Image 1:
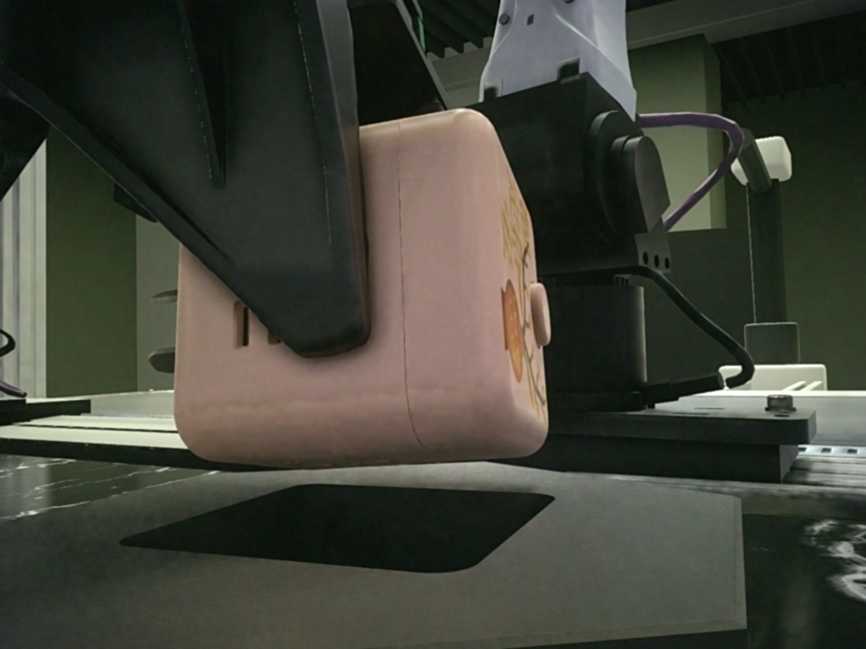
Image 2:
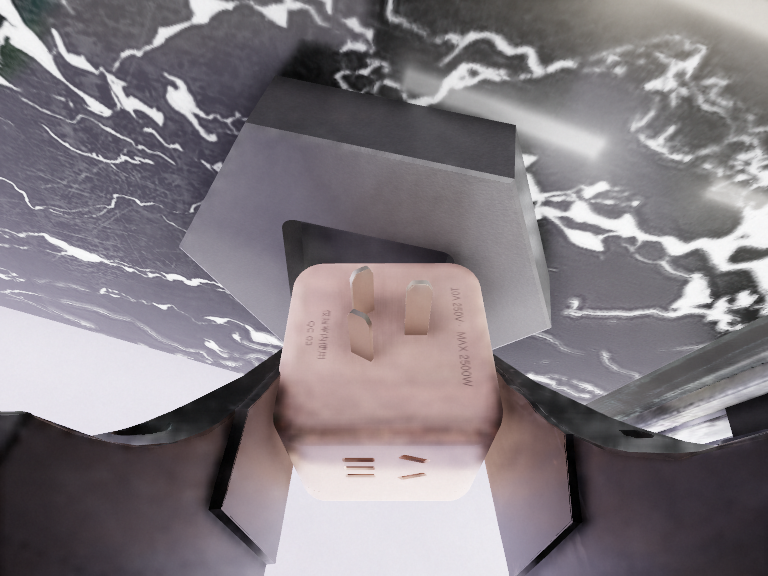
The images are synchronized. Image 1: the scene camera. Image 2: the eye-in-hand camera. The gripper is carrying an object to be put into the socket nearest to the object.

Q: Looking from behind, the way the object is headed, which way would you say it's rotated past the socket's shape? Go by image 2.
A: Counterclockwise.
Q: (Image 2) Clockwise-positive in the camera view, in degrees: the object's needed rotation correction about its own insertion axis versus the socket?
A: 7°
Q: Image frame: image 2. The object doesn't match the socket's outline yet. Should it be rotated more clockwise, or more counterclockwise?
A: It should be rotated more clockwise.
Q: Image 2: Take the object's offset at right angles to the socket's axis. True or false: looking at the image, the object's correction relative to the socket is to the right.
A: False
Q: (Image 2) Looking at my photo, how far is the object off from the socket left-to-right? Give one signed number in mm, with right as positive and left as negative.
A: +10.7 mm
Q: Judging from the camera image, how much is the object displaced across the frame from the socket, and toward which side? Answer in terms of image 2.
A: 10.7 mm toward the right
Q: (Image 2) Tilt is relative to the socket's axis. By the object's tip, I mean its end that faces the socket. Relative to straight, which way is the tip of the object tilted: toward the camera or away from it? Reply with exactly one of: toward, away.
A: away
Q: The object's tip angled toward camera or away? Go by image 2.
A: away
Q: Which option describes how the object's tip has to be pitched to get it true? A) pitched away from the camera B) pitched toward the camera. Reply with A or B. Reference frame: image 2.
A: B
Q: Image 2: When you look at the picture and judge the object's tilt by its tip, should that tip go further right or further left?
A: The tip should go further right.
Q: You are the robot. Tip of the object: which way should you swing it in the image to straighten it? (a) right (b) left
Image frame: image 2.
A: a
